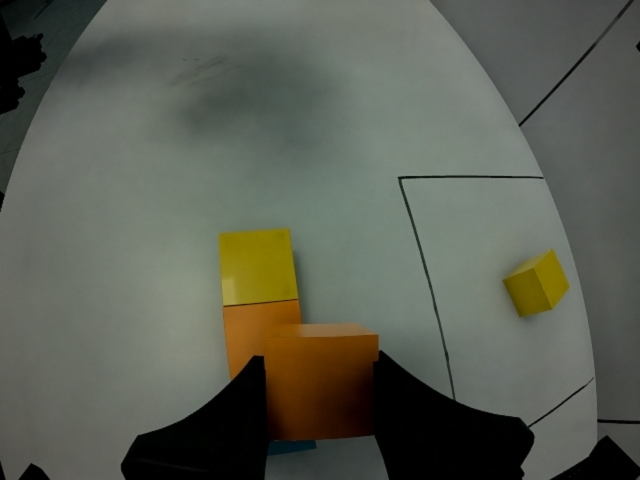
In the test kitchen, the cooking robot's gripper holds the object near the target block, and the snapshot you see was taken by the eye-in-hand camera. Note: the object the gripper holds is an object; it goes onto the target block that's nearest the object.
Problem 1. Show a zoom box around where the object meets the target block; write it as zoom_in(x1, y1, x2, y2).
zoom_in(180, 190, 460, 470)
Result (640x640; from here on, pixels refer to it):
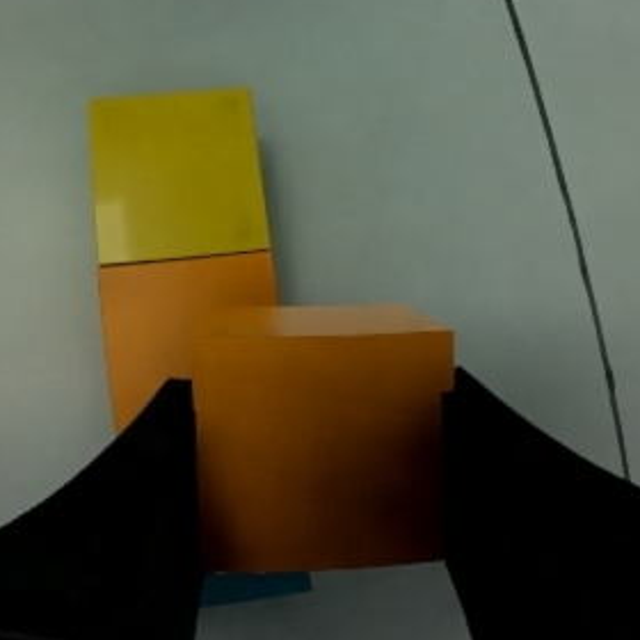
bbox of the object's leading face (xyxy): [210, 303, 402, 486]
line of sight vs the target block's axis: 1.2 deg
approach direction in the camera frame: [-0.19, 0.35, 0.92]
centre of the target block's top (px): (195, 347)
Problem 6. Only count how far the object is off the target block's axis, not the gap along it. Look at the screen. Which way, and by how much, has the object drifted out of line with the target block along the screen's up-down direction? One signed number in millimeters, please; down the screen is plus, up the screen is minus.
+11 mm
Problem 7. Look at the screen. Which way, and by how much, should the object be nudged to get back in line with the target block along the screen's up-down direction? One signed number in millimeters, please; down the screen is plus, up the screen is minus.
-11 mm
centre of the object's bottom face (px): (308, 399)
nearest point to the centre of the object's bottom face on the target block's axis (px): (195, 347)
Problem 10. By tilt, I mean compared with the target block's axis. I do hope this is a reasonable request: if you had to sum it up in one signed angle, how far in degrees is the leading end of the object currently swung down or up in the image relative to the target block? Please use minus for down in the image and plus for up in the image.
+11.1°
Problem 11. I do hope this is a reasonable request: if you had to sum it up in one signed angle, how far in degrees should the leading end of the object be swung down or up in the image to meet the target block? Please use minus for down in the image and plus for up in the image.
-11.1°
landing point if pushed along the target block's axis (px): (300, 396)
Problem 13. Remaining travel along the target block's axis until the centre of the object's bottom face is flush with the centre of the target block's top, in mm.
Can't tell exactly from nearly end-on: about 0 to 14 mm. A look from the side would help.
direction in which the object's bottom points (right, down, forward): [-0.08, 0.17, 0.98]
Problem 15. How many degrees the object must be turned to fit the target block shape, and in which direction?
6.7° counterclockwise
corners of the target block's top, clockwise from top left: (95, 266), (272, 249), (298, 424), (116, 446)
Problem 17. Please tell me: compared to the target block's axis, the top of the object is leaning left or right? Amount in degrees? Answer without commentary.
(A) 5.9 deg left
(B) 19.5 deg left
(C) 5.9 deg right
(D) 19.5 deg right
A
